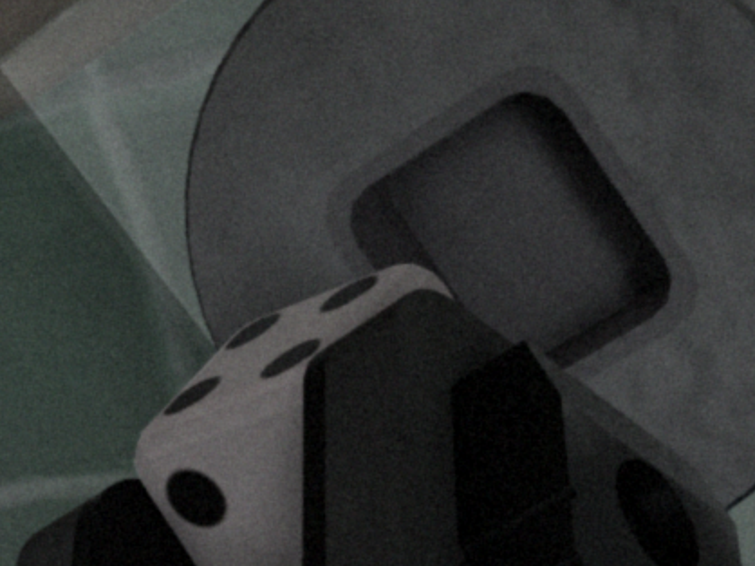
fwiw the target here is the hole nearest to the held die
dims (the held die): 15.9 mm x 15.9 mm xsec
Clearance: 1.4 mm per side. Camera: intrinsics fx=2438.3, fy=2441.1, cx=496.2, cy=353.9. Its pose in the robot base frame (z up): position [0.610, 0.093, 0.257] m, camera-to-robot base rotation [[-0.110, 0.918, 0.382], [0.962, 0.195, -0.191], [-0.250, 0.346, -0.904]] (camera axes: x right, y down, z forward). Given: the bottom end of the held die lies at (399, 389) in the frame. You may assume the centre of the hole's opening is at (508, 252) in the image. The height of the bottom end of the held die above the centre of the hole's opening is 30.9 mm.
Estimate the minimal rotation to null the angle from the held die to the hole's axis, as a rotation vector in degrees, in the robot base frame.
[-7, -11, 0]
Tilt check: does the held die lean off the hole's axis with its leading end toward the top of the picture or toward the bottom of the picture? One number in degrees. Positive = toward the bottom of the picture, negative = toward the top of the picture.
-10.2
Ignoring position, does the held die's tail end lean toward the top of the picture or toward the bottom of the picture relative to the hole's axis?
Down
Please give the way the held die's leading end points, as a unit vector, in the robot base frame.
[-0.19, 0.12, -0.97]
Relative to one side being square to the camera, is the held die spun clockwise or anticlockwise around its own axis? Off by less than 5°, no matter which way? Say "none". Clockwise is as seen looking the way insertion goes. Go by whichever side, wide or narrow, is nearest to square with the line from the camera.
Clockwise
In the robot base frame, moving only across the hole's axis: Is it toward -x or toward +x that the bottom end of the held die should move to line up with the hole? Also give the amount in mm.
1.7 mm +x
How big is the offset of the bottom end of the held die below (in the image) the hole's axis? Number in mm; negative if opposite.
-1.5
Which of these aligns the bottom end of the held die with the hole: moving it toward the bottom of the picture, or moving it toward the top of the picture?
Down
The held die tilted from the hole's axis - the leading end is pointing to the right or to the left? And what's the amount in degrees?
7.8° right
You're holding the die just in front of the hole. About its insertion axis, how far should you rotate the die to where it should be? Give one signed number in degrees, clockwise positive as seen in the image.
-7.3°
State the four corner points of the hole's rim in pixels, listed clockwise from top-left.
(332, 209), (538, 74), (688, 295), (479, 419)
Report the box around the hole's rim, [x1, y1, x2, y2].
[332, 74, 688, 419]
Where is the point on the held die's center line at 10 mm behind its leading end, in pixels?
(327, 479)
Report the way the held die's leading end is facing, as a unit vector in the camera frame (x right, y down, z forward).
[0.38, -0.49, 0.79]
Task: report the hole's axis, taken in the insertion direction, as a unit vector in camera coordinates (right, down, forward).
[0.25, -0.35, 0.90]
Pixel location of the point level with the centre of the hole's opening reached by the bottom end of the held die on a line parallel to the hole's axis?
(524, 233)
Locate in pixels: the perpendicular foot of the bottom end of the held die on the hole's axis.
(381, 411)
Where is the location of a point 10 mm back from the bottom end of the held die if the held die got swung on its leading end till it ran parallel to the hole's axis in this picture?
(348, 454)
